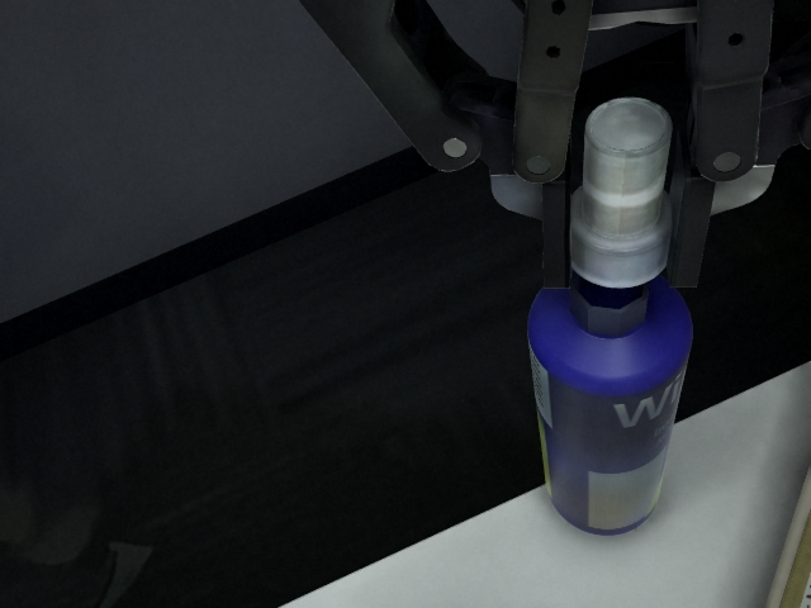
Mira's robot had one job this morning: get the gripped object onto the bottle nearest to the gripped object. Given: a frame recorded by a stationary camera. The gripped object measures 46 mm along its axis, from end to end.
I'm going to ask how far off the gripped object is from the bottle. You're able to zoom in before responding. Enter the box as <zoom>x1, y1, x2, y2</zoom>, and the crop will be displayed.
<zoom>420, 60, 780, 420</zoom>
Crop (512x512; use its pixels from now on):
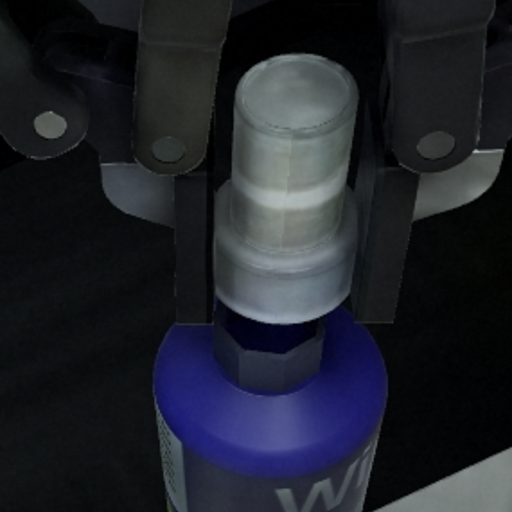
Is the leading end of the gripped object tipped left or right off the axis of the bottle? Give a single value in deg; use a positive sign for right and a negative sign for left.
-1
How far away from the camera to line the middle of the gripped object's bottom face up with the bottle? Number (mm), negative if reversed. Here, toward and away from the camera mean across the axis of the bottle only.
-2.7
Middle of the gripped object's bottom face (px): (279, 265)
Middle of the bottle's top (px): (270, 314)
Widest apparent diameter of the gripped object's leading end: 152 px
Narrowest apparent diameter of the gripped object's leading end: 115 px
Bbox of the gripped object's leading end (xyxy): [205, 209, 357, 325]
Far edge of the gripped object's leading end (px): (282, 209)
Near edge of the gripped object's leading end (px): (276, 325)
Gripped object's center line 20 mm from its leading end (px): (286, 196)
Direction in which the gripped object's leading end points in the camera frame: [0.18, 0.55, 0.81]
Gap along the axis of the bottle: 12.7 mm
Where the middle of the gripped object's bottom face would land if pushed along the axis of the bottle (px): (277, 304)
